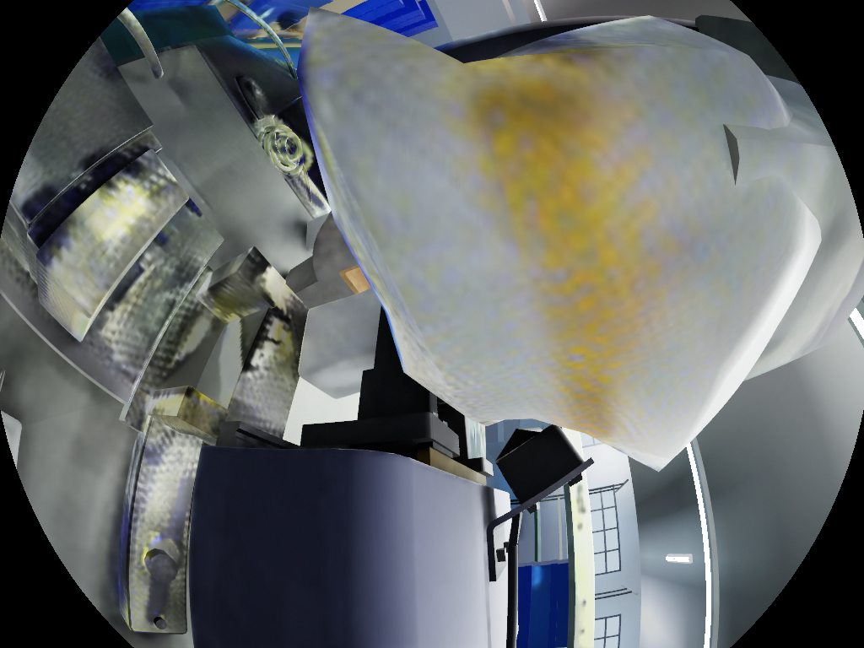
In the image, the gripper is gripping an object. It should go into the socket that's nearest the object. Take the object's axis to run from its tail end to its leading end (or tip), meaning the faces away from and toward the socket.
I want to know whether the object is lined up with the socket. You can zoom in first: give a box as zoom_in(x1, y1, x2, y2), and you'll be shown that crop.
zoom_in(240, 140, 570, 470)
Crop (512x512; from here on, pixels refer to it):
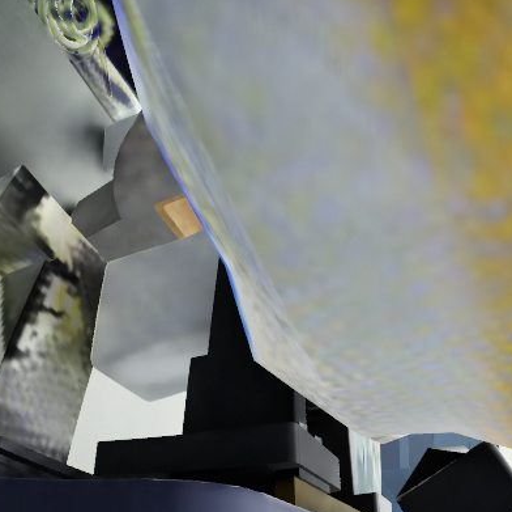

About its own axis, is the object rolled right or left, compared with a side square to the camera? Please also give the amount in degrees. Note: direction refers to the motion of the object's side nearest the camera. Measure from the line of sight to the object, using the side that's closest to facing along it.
left, 29.3°

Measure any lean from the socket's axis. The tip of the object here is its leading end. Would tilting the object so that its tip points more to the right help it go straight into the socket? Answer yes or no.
yes

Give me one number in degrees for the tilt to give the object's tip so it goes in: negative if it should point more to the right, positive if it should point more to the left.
-9.1°

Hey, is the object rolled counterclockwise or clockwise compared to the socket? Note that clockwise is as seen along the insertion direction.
clockwise

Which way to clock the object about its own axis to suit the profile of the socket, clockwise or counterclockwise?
counterclockwise

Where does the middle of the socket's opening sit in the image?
[256, 213]

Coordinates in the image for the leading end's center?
[207, 258]

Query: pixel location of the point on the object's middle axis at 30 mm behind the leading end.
[205, 334]

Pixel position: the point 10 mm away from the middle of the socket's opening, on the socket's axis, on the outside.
[253, 233]

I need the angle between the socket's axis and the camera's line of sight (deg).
43.0°

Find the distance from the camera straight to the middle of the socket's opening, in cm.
17.3 cm

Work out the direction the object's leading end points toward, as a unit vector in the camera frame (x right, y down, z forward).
[-0.10, -0.79, 0.60]

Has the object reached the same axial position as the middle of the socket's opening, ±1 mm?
no

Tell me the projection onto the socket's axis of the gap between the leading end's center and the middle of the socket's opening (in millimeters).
23 mm

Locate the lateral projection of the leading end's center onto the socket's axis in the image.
[248, 259]
